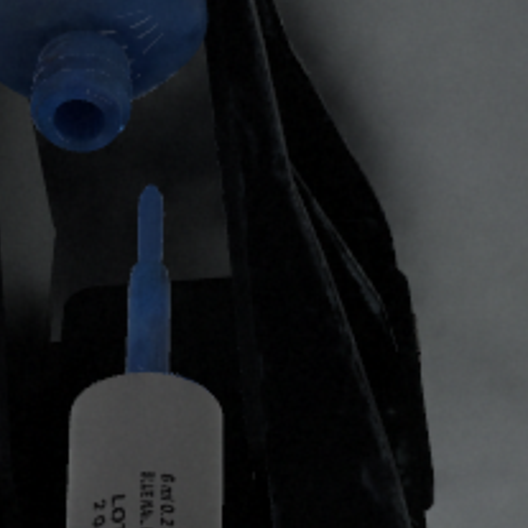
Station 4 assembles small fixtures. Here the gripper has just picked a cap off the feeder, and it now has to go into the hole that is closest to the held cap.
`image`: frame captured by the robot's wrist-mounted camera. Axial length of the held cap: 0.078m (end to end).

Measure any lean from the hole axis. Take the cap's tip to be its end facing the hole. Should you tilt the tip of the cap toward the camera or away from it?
away
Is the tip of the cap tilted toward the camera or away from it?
toward
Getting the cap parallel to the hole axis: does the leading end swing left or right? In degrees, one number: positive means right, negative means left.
0
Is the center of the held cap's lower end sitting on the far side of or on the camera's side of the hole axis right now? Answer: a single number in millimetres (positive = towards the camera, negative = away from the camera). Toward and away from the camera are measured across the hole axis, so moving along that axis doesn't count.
-5
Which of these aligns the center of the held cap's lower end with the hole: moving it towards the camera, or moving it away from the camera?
towards
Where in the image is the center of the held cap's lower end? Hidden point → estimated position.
[151, 188]
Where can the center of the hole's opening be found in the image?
[79, 120]
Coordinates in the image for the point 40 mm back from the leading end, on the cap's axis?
[145, 460]
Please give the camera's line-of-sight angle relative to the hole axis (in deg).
40 degrees
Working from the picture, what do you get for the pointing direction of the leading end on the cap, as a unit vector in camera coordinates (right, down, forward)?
[0.00, -0.77, 0.63]
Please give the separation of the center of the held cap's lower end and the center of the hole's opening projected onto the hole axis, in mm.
6 mm
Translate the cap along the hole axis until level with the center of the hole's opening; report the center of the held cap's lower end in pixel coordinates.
[152, 158]
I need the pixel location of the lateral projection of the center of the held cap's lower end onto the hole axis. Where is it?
[76, 151]
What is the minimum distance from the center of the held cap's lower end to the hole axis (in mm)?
11 mm
